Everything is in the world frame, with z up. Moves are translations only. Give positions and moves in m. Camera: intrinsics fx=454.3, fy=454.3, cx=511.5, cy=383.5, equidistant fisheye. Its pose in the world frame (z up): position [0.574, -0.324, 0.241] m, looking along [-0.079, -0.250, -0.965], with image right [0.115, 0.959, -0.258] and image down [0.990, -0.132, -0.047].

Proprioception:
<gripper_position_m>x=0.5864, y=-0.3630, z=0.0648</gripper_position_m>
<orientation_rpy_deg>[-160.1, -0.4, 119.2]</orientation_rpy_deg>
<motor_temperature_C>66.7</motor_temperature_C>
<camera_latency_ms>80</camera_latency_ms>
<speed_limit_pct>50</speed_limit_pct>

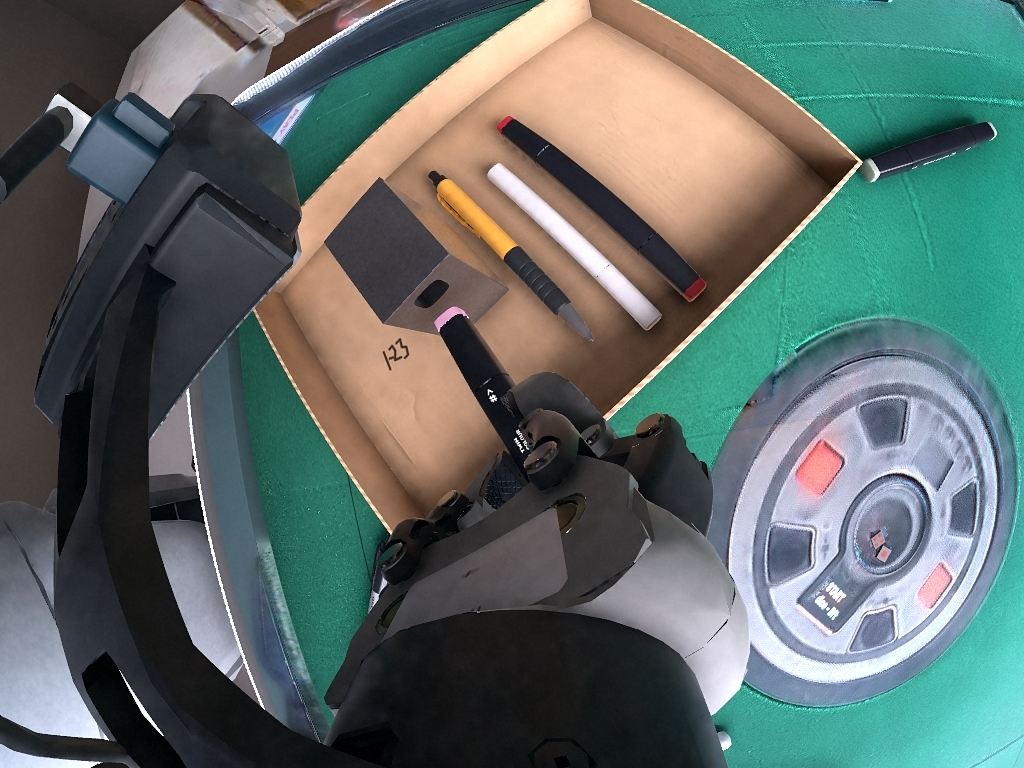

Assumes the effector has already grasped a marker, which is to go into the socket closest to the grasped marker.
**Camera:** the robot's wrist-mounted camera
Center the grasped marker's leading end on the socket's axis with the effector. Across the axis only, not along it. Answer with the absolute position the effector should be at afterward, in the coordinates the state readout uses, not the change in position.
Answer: x=0.5858, y=-0.3621, z=0.0681
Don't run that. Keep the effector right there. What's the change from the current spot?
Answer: x=0.0000, y=0.0000, z=0.0000
